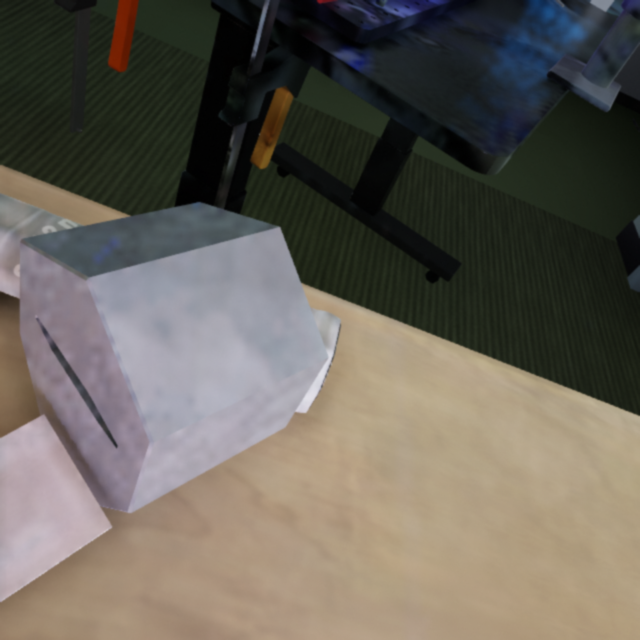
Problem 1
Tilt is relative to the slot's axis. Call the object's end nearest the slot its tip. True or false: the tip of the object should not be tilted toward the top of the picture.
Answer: True
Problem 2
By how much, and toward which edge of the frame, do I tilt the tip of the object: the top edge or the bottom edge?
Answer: 7° toward the bottom edge
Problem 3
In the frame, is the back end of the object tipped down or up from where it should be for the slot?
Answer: down
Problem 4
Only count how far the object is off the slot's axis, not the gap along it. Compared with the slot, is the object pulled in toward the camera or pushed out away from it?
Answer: Pushed out
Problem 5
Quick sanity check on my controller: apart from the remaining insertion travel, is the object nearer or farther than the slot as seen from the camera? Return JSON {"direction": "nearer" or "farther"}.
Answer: {"direction": "farther"}
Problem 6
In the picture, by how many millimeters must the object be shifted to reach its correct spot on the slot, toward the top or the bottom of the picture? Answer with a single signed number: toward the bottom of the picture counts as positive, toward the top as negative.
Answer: -19.7 mm
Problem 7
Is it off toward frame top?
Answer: No
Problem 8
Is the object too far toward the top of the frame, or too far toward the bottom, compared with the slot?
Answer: Too far toward the bottom
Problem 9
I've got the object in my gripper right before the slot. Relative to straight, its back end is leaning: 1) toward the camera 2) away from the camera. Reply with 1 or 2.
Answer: 2
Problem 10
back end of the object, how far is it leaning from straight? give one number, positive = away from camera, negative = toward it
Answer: +14°
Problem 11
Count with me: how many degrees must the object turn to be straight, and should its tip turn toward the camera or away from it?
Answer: 14 degrees, away from the camera.
